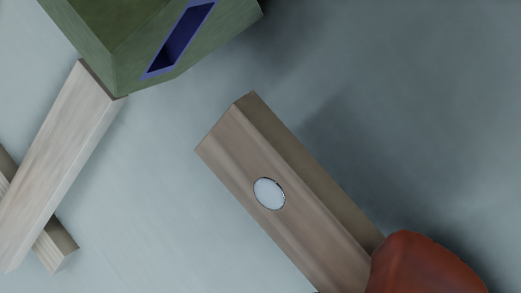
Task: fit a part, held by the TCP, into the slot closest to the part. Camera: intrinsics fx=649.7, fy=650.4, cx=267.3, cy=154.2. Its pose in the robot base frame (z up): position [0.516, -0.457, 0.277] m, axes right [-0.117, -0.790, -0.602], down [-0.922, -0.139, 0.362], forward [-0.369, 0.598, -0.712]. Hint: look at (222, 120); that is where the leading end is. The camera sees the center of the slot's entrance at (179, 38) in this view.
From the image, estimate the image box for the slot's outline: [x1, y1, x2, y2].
[145, 1, 215, 73]

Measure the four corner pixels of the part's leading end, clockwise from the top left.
(232, 102), (253, 88), (213, 135), (192, 149)

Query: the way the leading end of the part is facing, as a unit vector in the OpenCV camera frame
[-0.67, -0.75, 0.05]

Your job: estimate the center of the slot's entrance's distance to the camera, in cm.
13.3 cm

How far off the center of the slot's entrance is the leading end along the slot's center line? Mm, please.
16.8 mm

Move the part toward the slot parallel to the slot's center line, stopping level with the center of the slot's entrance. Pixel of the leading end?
(171, 60)

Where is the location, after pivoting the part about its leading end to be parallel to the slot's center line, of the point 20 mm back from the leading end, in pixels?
(284, 194)

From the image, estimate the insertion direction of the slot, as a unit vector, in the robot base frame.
[0.71, 0.70, 0.00]

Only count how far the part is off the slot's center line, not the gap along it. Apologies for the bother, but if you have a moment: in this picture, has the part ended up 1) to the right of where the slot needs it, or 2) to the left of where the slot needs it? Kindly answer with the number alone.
2

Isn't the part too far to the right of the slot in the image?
No

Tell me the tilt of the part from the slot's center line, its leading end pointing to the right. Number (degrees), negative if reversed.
-2

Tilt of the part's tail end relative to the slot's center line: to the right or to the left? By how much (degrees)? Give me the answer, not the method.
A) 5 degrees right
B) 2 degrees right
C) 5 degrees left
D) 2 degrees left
B

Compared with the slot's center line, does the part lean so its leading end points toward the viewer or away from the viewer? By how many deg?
6 degrees toward

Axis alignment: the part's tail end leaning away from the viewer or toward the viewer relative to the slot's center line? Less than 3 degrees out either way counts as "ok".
Away

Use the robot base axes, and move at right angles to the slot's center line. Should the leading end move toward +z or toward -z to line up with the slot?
+z

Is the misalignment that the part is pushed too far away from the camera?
Yes

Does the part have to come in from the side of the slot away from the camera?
Yes

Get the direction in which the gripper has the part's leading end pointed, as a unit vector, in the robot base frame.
[0.75, 0.66, 0.09]

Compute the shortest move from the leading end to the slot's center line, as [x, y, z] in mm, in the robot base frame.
[5.2, -5.3, 1.7]

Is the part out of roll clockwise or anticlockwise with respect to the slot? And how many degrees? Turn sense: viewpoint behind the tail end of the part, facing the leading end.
5 degrees anticlockwise
